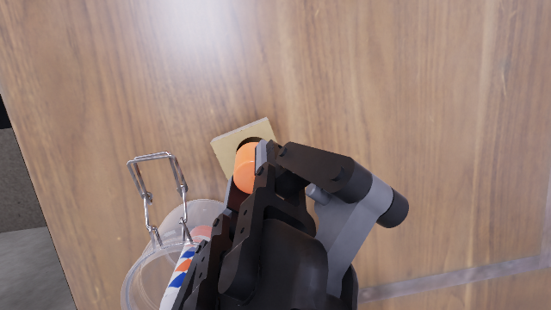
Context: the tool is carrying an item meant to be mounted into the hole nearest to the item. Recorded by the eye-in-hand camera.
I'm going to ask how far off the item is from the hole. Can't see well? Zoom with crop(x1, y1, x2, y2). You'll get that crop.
crop(190, 100, 290, 200)
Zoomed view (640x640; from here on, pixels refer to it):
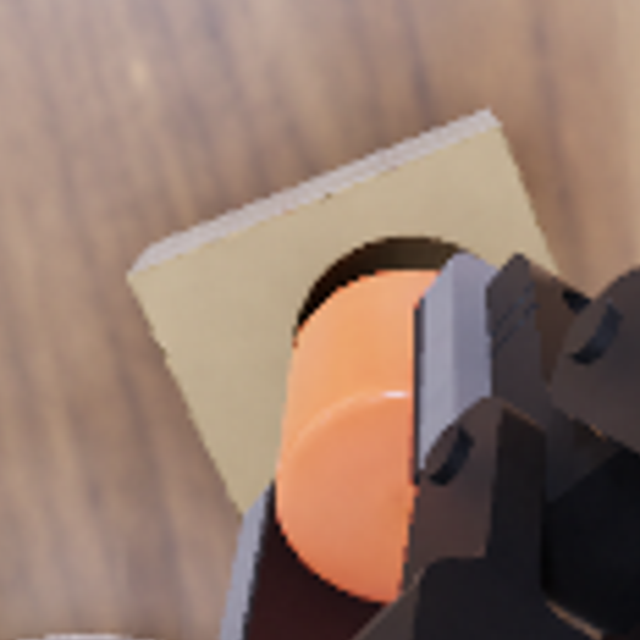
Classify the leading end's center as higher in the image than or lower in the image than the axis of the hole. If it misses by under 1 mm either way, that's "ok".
ok
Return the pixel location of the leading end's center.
[412, 377]
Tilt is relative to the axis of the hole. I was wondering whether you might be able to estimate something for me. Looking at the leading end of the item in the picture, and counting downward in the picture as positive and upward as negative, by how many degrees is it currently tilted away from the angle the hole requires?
-17°
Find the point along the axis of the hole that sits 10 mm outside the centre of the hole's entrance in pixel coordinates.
[412, 369]
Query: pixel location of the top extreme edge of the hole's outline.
[407, 235]
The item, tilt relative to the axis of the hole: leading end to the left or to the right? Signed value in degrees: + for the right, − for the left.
2
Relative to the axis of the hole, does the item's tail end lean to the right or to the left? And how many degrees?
2° left
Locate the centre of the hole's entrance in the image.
[409, 350]
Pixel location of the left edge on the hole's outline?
[292, 353]
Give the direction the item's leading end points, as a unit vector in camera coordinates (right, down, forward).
[-0.06, -0.50, 0.87]
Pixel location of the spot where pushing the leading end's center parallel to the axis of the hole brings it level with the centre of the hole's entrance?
[409, 347]
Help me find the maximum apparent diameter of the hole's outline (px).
233
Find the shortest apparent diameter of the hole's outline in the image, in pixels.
225
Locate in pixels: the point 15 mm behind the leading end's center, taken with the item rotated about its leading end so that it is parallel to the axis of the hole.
[415, 412]
